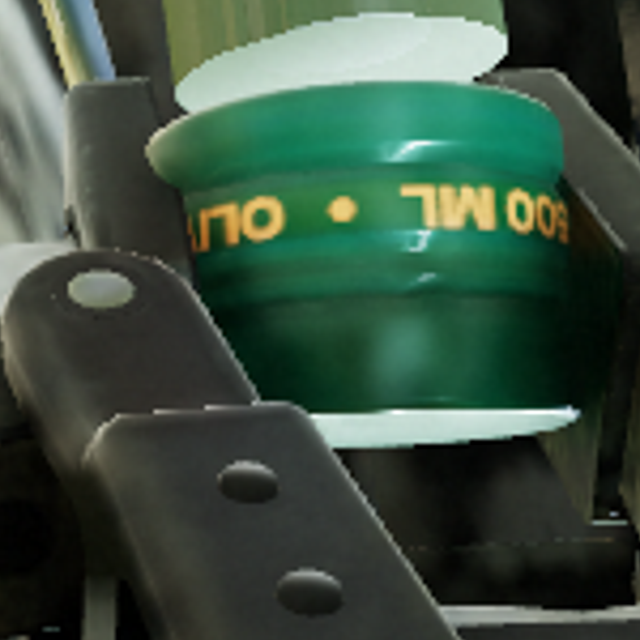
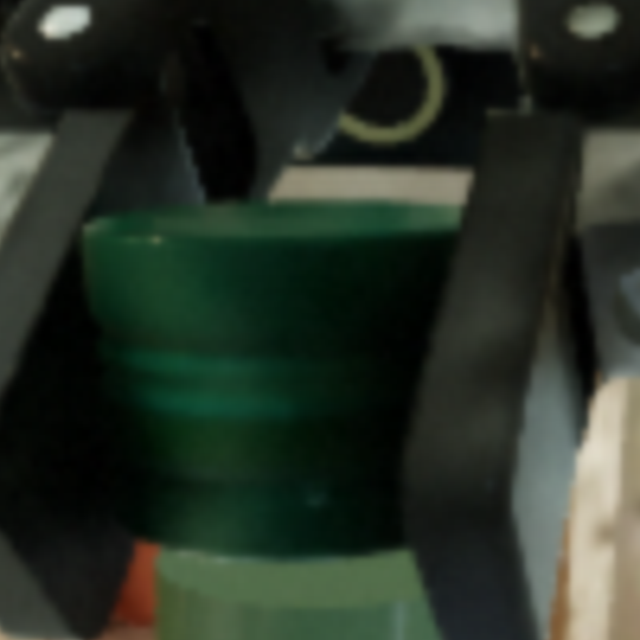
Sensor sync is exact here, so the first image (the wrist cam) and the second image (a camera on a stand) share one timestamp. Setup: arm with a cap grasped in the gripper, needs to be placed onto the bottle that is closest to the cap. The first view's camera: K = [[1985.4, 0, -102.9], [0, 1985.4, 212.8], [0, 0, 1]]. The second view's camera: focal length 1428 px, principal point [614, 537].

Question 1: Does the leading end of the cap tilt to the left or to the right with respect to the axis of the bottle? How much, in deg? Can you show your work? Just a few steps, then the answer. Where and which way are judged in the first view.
Leading end at [346, 129]
20 mm back along its center line: [365, 389]
If it were straight, that would be at [385, 386]
The difference has a component of 20.3 px to the left
At about 13.78 px/mm, that's 20.3 / 13.78 = 1.5 mm
Its tail end leans asin(1.5 / 20) = 4° that way, so its leading end points to the right
So: Right, 4°
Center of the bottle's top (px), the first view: [339, 73]
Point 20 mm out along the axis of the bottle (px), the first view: [377, 327]
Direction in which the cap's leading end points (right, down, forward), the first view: [-0.02, -0.98, 0.20]
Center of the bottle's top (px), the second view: [316, 558]
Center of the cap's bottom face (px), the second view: [316, 506]
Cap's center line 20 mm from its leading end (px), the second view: [299, 256]
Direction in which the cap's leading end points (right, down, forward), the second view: [0.00, 0.95, 0.30]
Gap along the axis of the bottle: 4.4 mm
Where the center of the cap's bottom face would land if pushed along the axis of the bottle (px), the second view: [315, 559]
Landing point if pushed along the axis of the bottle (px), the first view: [338, 74]
